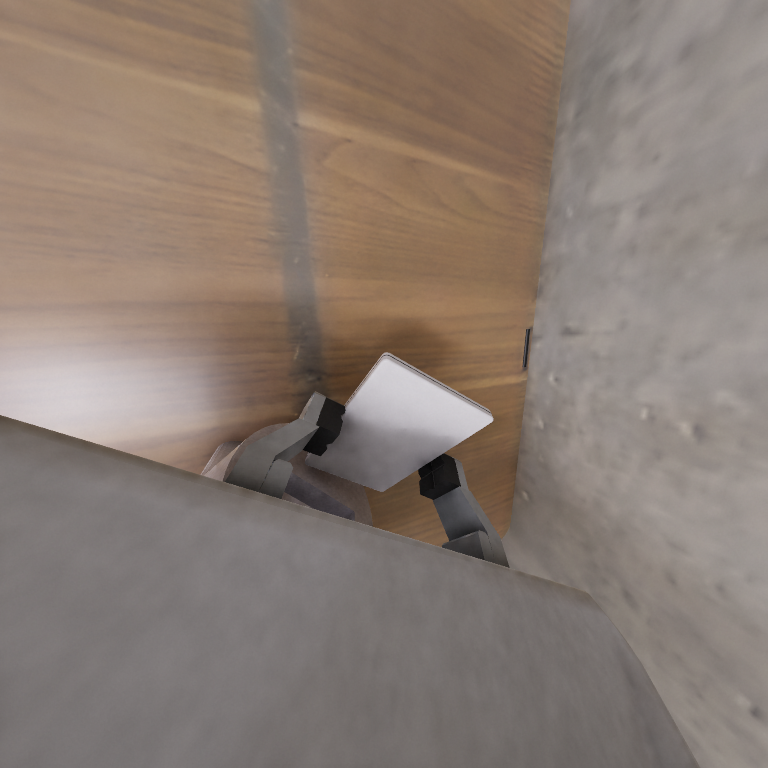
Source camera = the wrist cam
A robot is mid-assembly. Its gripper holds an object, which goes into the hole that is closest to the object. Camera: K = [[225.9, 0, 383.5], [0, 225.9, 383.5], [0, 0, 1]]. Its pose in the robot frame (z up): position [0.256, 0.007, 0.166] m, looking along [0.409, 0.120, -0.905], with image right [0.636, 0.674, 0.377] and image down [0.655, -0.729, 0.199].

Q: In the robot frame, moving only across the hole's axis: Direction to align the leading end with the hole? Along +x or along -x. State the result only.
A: -x
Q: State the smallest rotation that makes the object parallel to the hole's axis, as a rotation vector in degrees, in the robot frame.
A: [-13, 6, -14]
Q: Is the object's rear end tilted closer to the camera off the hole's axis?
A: Yes
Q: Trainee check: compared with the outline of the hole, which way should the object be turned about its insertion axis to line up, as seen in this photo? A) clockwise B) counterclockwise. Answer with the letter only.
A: A
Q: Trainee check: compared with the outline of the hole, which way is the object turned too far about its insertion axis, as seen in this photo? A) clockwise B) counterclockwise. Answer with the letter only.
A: B
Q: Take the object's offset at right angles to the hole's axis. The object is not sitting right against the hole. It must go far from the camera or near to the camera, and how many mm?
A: Near to the camera, by 18 mm.
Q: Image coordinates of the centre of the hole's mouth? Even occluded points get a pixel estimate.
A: (316,498)
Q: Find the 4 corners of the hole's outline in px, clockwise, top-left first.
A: (273,461), (354,511), (354,531), (264,480)
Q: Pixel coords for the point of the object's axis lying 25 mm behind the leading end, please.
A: (367,455)
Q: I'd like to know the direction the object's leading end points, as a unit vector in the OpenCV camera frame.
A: [-0.57, 0.63, 0.53]
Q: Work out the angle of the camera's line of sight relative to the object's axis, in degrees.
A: 36.1
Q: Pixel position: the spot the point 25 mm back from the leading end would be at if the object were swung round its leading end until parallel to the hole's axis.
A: (377,452)
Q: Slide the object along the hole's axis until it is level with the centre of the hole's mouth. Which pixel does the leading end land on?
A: (333,482)
